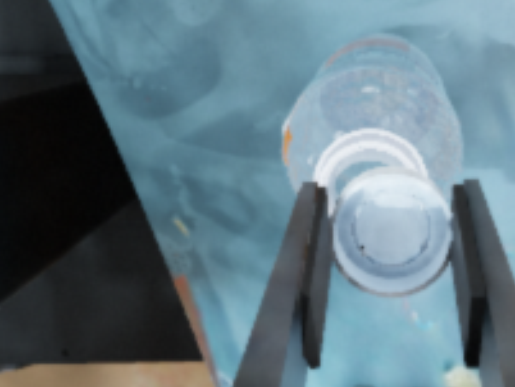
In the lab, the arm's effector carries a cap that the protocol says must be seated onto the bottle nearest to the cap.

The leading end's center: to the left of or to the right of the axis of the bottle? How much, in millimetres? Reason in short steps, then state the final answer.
Leading end at (391, 224), bottle at (369, 198)
Gap along the axis ≈ 23.4 mm
Pushed straight on, it lands at (391, 197)
Its miss has a component of 21.5 px to the right
Scale that way ≈ 3.08 px/mm
Offset = 21.5 / 3.08 = 7.0 mm
=> 7.0 mm right
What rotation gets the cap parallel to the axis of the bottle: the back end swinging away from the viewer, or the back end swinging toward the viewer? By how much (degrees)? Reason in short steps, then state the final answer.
If it were straight, the cap would be seen about 21° from end-on
It's seen about 16° from end-on
Its back end leans 21 - 16 = 5° toward the viewer, so its leading end points away from the viewer
=> 5 deg away
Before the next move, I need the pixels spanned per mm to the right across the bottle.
3.1
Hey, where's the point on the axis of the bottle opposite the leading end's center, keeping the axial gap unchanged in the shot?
(367, 225)
